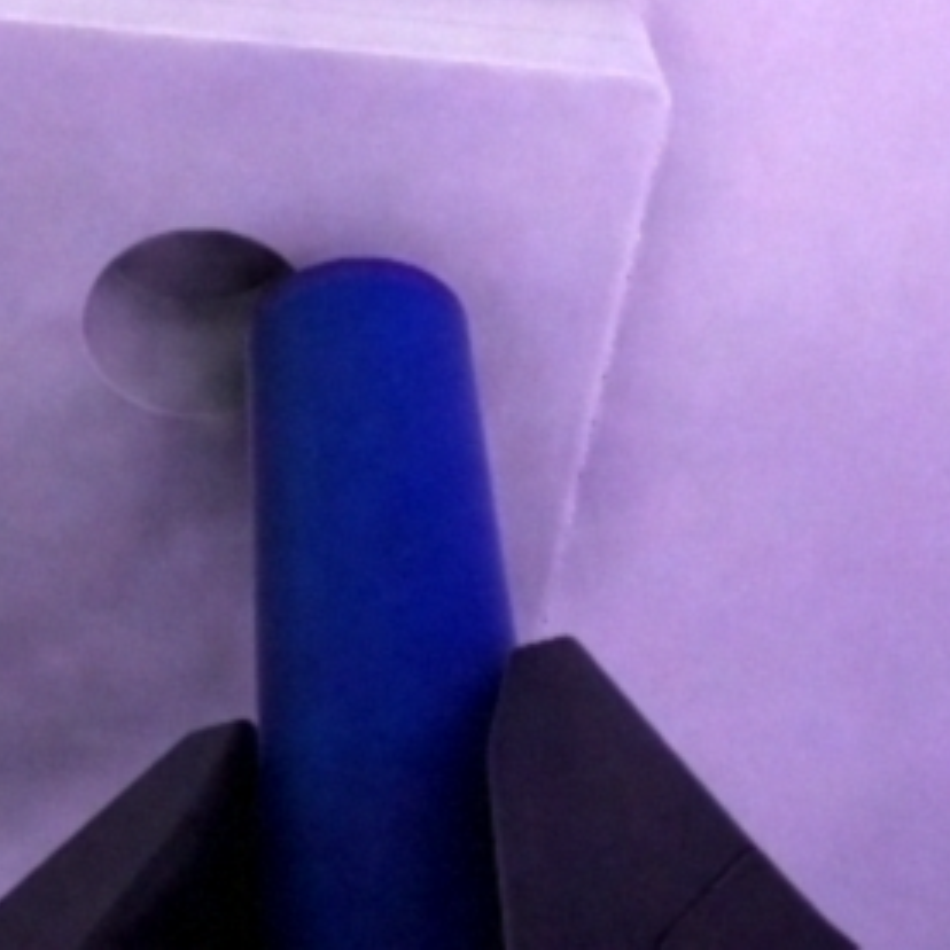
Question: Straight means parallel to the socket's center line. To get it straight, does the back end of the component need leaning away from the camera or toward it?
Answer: Toward the camera

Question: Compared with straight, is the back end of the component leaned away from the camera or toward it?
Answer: Away from the camera

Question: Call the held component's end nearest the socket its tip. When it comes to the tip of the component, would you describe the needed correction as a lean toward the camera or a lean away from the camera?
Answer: Away

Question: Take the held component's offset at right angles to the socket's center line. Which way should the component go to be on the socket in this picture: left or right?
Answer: left

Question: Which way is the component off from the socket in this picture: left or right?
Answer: right

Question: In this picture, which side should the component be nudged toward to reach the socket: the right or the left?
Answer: It should be nudged toward the left.

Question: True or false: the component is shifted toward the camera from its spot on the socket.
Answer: True

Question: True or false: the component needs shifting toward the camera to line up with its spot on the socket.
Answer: False
